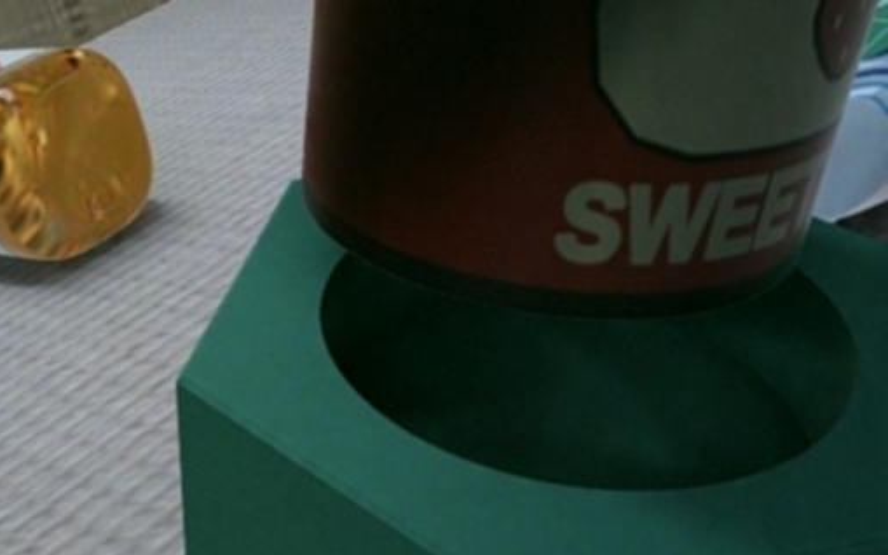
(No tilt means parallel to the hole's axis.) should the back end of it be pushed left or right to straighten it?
left
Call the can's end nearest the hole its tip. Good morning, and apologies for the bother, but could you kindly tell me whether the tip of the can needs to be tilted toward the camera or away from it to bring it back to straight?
Away
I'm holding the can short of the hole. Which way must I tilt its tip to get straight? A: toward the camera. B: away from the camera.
B
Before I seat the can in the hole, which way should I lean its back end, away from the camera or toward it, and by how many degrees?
Toward the camera, by 6 degrees.
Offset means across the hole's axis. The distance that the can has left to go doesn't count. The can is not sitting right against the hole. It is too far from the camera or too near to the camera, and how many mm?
Too far from the camera, by 10.0 mm.
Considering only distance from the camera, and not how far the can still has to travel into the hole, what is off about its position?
It is too far from the camera
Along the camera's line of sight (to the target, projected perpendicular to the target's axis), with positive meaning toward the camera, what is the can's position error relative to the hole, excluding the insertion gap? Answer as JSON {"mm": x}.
{"mm": -10.0}
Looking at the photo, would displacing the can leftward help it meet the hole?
No
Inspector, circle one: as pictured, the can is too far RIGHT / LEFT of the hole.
Left
